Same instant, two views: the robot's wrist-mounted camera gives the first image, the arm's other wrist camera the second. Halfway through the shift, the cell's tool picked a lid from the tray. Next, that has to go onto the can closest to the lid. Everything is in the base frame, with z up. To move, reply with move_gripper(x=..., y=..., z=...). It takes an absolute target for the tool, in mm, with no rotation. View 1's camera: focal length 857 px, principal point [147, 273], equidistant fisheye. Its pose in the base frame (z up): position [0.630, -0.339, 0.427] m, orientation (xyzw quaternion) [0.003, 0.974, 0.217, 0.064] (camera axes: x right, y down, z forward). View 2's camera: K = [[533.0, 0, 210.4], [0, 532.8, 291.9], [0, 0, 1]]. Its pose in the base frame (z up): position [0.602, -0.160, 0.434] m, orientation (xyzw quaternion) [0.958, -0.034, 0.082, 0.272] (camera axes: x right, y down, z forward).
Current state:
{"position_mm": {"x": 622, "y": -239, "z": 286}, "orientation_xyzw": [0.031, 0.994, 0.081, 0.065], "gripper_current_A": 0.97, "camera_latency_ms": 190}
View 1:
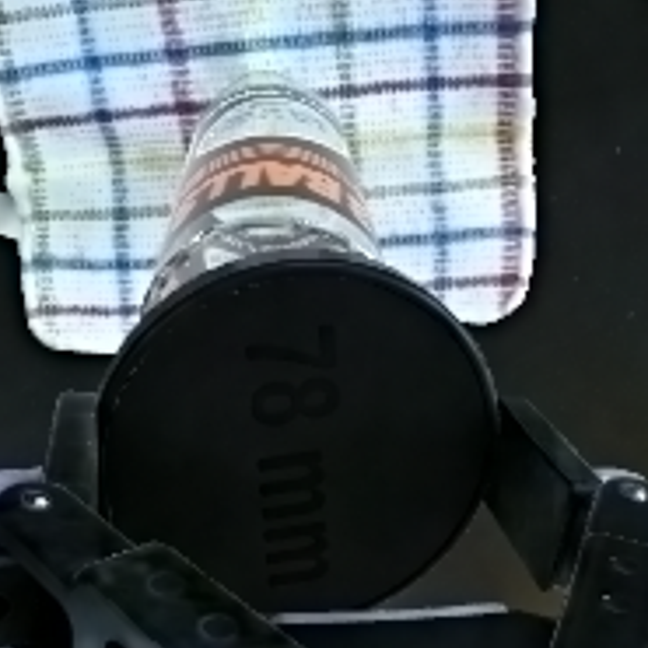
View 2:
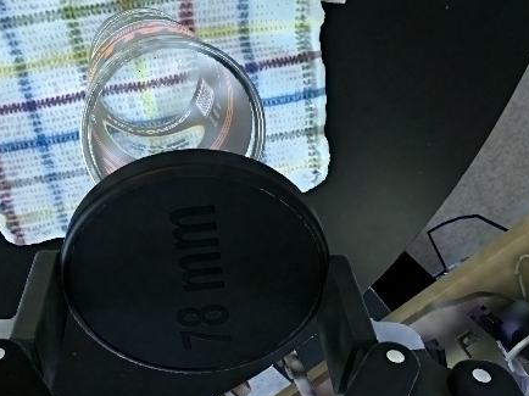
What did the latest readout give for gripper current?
0.97 A
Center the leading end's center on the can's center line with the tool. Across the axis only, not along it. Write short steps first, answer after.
Now at {"x": 622, "y": -239, "z": 286}
Move by {"x": 4, "y": 19, "z": 0}
x: 622 + 4 = 626
y: -239 + 19 = -220
z: 286 + 0 = 286
So: move_gripper(x=626, y=-220, z=286)
